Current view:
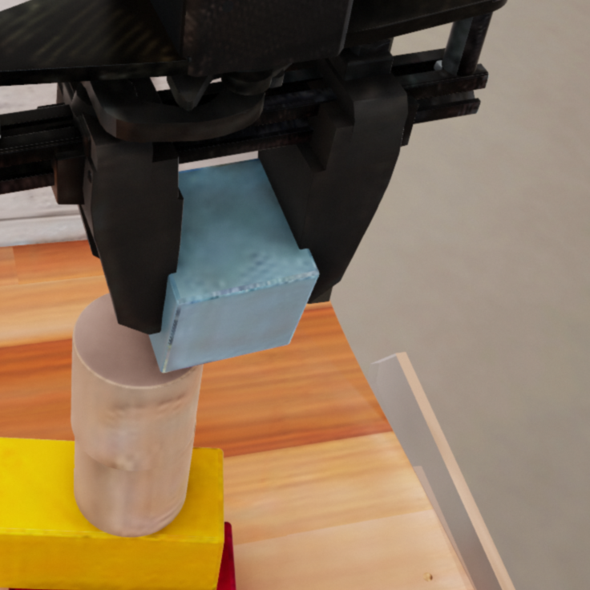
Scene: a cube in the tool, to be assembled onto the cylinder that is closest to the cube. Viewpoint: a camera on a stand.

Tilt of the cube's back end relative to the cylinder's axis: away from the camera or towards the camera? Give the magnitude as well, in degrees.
11 deg towards
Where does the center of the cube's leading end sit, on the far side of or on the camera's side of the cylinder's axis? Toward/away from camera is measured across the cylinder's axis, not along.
Far side
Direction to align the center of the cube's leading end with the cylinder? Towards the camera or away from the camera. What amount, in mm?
4.7 mm towards
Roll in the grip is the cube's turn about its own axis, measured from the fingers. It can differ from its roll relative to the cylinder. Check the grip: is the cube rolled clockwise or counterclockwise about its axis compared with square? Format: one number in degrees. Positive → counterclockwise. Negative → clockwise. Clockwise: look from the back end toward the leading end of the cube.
-1
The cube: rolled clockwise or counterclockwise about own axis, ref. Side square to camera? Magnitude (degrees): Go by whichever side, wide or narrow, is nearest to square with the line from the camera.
30 deg counterclockwise
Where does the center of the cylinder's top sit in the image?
(139, 334)
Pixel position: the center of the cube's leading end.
(205, 300)
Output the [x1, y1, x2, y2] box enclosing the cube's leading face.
[122, 233, 290, 375]
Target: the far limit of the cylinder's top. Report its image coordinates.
(146, 286)
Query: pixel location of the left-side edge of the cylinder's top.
(72, 327)
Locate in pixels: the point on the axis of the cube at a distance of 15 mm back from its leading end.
(215, 262)
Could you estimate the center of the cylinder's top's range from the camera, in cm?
24.3 cm
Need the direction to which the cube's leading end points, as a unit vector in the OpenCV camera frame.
[-0.15, 0.59, 0.80]
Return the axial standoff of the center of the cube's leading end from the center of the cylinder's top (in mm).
8.0
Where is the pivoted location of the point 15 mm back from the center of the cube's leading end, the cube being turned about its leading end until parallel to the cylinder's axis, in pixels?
(212, 251)
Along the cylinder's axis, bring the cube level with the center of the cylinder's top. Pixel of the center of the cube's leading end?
(202, 325)
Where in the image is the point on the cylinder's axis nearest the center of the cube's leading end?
(141, 310)
